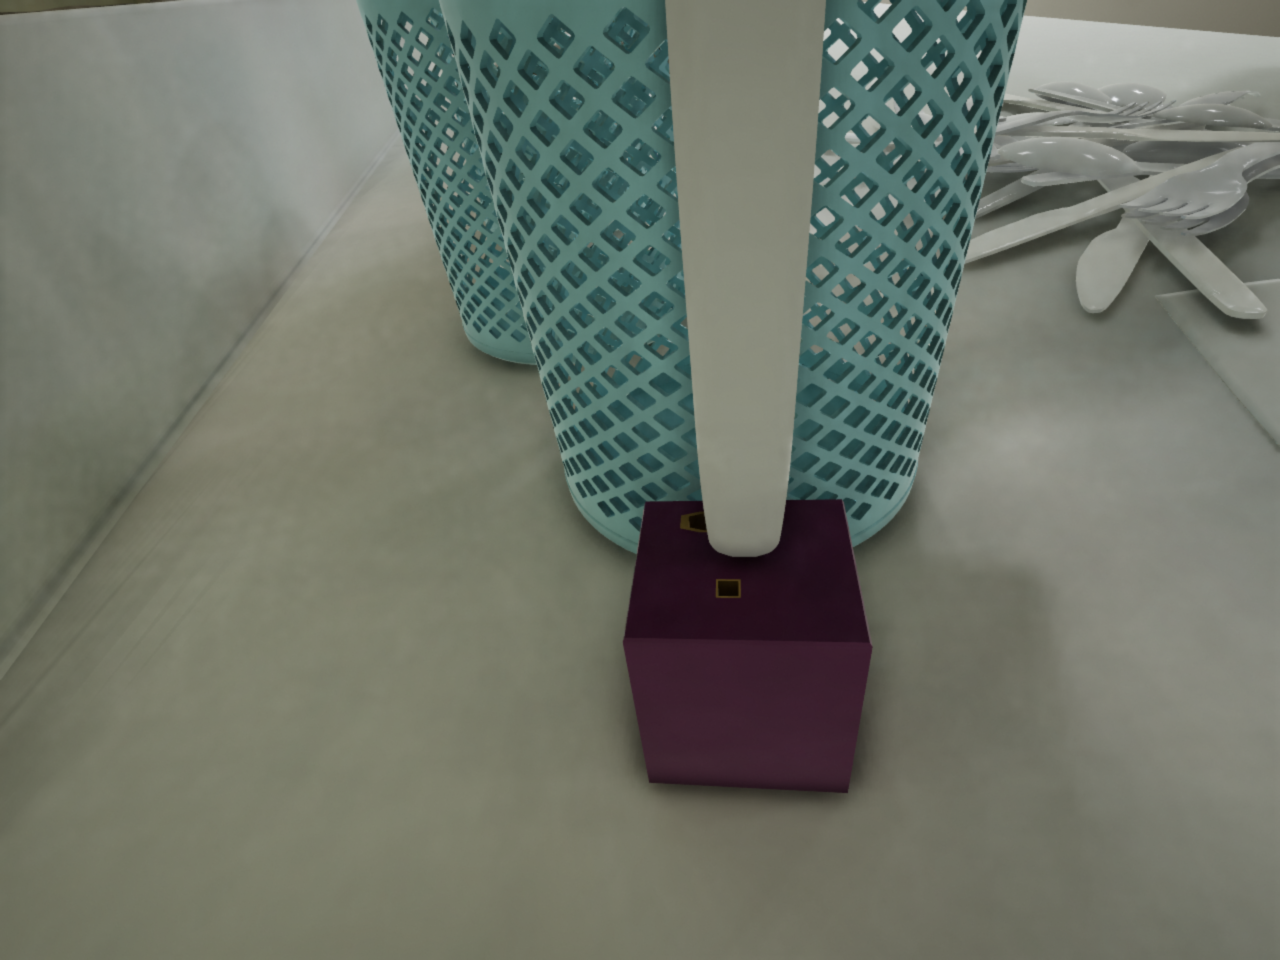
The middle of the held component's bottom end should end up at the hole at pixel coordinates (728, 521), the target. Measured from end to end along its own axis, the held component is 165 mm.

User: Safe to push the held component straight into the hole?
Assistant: Not yet. Move the held component 0.002 m left and 0.007 m away from the camera. Then push it straight in.
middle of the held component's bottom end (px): [744, 552]
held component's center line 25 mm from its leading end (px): [741, 390]
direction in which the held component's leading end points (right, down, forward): [0.10, 0.79, 0.60]
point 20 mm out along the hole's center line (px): [724, 402]
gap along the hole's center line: 0.001 m
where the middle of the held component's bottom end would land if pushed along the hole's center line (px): [744, 555]
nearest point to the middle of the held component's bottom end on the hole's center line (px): [728, 518]
